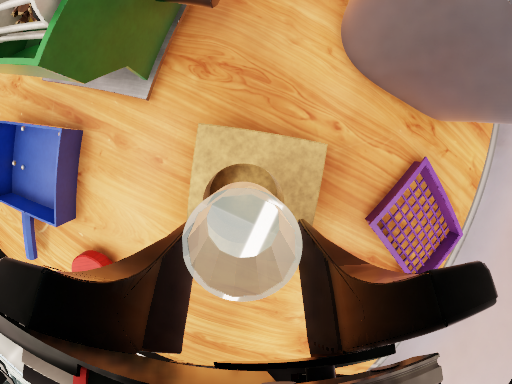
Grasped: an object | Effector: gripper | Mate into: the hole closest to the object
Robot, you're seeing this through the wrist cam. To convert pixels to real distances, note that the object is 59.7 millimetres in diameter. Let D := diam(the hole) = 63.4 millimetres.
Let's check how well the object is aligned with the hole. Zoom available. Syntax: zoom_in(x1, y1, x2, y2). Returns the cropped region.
zoom_in(120, 80, 330, 290)
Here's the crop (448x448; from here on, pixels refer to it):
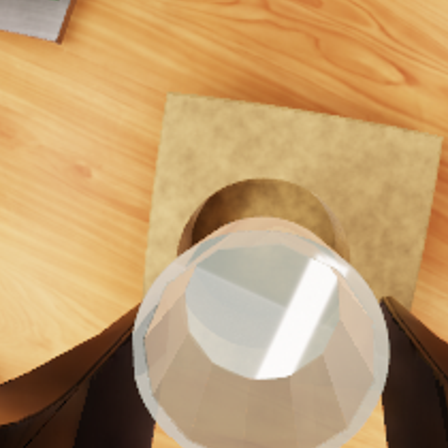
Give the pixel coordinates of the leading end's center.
[262, 301]
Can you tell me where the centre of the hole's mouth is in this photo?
[263, 266]
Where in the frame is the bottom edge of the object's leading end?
[264, 379]
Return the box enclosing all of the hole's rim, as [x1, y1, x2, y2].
[176, 178, 349, 348]
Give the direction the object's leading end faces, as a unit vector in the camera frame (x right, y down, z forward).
[-0.04, -0.09, 1.00]
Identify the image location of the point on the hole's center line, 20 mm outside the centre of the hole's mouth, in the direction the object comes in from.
[263, 280]
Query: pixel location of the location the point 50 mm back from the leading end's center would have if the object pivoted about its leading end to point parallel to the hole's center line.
[263, 355]
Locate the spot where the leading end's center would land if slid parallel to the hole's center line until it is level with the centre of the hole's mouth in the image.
[262, 297]
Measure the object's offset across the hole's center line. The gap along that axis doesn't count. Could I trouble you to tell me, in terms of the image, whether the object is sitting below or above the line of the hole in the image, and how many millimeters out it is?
Below, 11 mm
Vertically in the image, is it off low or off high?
Low
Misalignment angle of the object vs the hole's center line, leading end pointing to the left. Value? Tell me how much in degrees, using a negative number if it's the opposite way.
-1
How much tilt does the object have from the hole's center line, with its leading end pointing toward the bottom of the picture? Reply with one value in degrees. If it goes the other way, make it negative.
4
